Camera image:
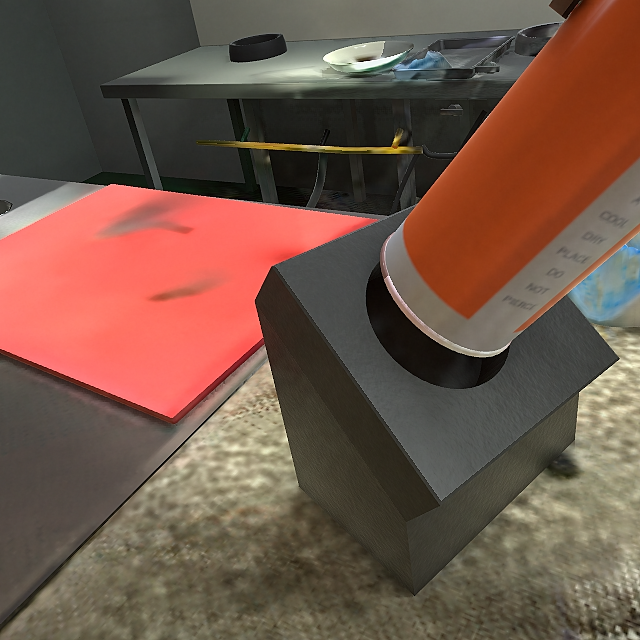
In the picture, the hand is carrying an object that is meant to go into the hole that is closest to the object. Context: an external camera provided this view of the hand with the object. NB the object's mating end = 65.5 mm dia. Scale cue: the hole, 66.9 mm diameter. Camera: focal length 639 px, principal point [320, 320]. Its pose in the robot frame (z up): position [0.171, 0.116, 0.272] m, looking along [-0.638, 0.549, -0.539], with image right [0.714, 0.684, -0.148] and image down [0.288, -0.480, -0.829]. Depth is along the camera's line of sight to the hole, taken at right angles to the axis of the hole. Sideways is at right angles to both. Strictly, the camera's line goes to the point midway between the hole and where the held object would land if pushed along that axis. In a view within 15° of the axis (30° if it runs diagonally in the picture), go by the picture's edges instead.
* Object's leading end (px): [446, 291]
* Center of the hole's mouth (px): [440, 314]
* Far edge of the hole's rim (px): [479, 273]
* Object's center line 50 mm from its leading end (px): [529, 206]
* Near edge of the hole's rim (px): [394, 360]
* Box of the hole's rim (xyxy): [365, 246, 510, 389]
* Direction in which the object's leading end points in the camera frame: [-0.47, 0.59, 0.66]
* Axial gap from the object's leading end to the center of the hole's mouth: 0.76 cm
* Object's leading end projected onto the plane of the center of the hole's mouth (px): [437, 300]
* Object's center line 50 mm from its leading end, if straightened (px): [517, 218]
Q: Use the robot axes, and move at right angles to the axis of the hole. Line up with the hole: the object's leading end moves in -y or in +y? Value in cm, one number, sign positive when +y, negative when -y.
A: -0.41
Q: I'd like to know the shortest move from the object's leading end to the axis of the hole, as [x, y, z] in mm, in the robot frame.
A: [3.8, -4.1, -3.1]
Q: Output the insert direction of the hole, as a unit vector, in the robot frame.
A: [-0.62, 0.00, -0.78]
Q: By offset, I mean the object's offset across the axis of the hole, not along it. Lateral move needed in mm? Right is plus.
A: 4.5 mm
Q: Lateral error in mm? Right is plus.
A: -4.5 mm
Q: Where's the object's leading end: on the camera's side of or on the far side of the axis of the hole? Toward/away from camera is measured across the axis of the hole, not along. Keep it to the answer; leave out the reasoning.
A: Far side
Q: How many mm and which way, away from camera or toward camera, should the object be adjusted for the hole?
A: 4.5 mm toward the camera.
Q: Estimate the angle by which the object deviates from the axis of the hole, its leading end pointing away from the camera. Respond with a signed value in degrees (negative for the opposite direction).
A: -14
